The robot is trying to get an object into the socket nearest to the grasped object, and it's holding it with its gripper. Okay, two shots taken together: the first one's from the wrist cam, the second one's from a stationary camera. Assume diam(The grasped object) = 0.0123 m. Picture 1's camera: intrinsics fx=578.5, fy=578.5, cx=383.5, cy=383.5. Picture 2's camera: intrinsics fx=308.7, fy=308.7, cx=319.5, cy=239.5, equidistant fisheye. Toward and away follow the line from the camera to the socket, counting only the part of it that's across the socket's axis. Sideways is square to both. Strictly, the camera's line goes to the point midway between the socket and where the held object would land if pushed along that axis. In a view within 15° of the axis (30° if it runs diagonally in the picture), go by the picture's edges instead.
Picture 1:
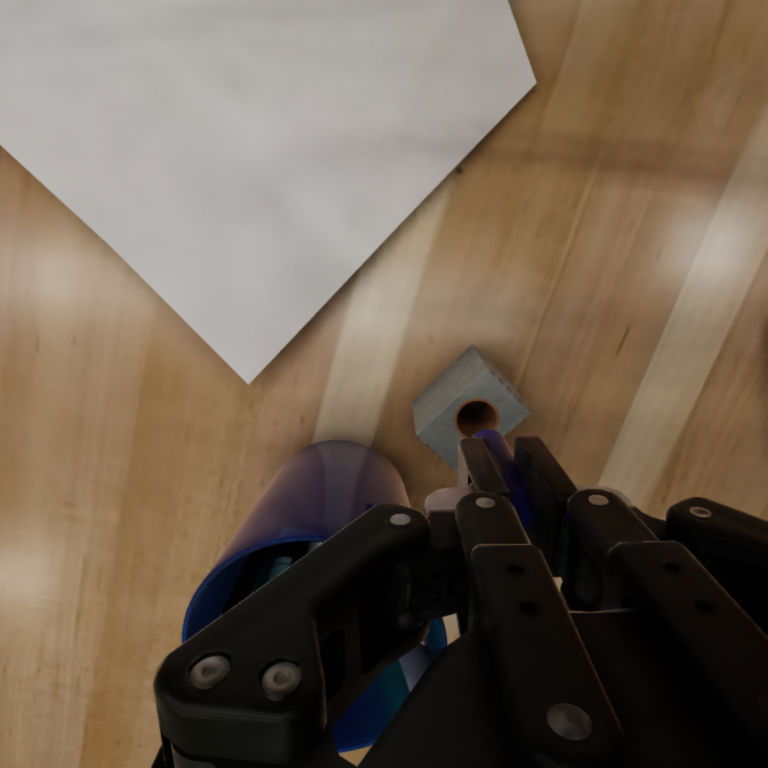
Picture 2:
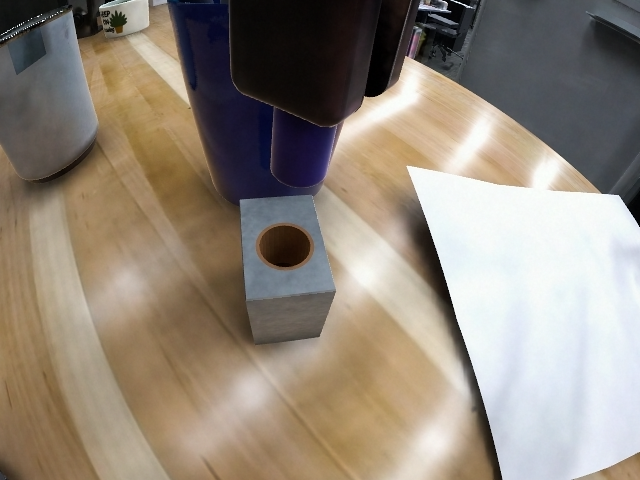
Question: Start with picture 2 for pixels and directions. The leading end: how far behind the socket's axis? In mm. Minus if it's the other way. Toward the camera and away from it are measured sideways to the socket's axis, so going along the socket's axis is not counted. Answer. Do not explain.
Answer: 0
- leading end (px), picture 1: [487, 446]
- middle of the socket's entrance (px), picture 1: [476, 419]
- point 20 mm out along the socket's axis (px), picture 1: [485, 440]
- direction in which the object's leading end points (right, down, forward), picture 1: [0.02, -0.28, 0.96]
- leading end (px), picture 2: [298, 170]
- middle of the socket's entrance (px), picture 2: [284, 245]
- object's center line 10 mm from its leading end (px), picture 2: [303, 132]
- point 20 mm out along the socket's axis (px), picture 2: [287, 196]
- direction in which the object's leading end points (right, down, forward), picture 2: [-0.15, 0.60, 0.78]
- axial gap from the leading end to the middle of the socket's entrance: 29 mm
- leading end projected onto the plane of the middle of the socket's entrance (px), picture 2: [291, 246]
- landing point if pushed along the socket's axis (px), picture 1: [474, 415]
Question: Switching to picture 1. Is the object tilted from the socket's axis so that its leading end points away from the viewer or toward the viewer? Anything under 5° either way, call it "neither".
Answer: neither
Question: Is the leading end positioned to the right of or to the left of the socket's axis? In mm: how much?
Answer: 0 mm
